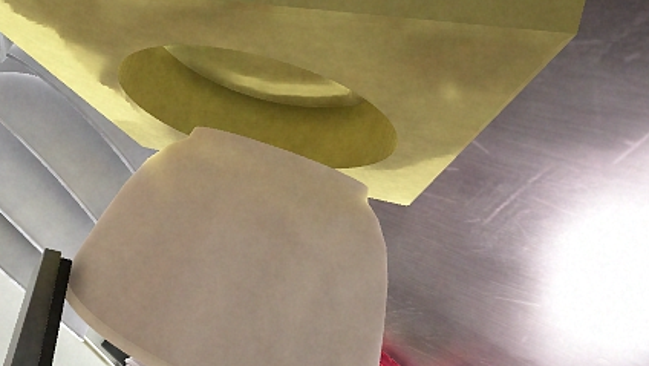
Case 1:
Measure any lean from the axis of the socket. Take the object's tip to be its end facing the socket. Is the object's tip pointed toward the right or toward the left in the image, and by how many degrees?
Toward the right, 4°
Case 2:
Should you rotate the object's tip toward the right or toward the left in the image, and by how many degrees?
Toward the left, 4°
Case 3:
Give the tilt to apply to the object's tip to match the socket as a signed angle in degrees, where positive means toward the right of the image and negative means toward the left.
-4°
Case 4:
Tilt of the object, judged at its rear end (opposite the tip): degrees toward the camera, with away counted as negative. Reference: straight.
-10°
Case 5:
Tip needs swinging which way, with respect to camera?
Away from the camera.
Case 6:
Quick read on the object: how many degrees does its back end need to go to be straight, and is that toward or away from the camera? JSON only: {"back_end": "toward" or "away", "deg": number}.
{"back_end": "toward", "deg": 10}
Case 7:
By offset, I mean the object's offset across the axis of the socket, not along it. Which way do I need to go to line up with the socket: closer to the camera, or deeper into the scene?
Deeper into the scene.
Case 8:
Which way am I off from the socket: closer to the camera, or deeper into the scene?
Closer to the camera.
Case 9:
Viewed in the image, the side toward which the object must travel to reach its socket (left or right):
Left
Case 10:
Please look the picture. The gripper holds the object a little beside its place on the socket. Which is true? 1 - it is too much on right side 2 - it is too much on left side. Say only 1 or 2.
1
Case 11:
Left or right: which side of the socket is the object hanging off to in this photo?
right
